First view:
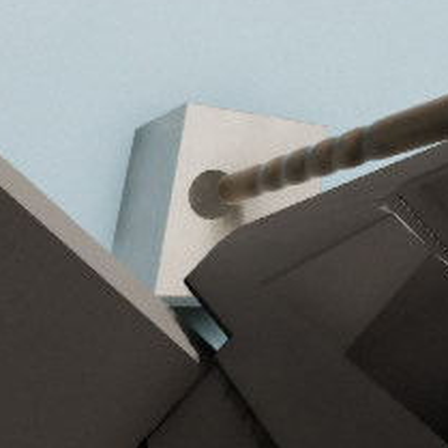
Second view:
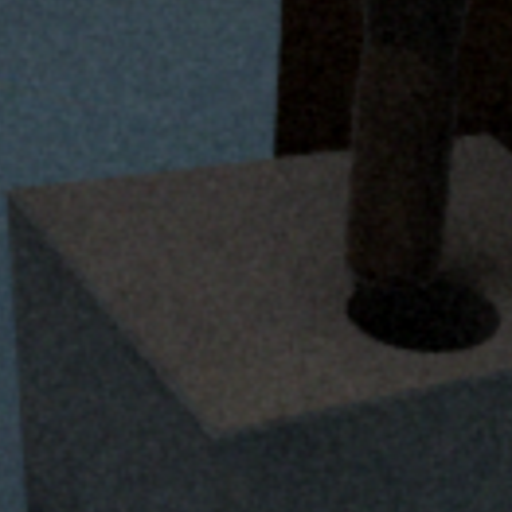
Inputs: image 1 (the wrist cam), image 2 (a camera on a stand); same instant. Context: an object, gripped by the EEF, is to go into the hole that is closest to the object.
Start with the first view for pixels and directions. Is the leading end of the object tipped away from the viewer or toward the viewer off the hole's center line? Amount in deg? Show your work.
If it were straight, the object would be seen about 25° from end-on
It's seen about 25° from end-on
Its tail end leans 25 - 25 = 0°
=> 0°
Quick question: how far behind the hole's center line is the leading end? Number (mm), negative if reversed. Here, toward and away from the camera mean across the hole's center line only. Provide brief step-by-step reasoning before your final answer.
The first view: leading end at (231, 189), hole at (213, 194)
The second view: leading end at (392, 270), hole at (424, 313)
Let g be the gap along the axis, d the offset away from the first view's camera, and s the offset downward in the first view
s ≈ 0.3 mm
In the first view it looks 4.3 mm out along the axis: 0.41 g + 0.91 d = 4.3
In the second view it looks 3.2 mm out along the axis: 0.87 g + 0.29 d + 0.41 s = 3.2
Solving: g = 2.3 mm, d = 3.7 mm
=> 3.7
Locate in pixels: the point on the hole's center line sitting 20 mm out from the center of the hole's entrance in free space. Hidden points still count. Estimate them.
(250, 181)
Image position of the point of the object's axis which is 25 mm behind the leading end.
(279, 173)
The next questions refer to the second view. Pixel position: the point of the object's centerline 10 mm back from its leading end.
(401, 160)
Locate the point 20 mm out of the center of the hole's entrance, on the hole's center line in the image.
(443, 86)
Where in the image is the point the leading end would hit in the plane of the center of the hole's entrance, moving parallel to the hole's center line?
(390, 296)
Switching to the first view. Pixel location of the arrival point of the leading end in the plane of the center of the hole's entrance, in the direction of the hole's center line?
(227, 190)
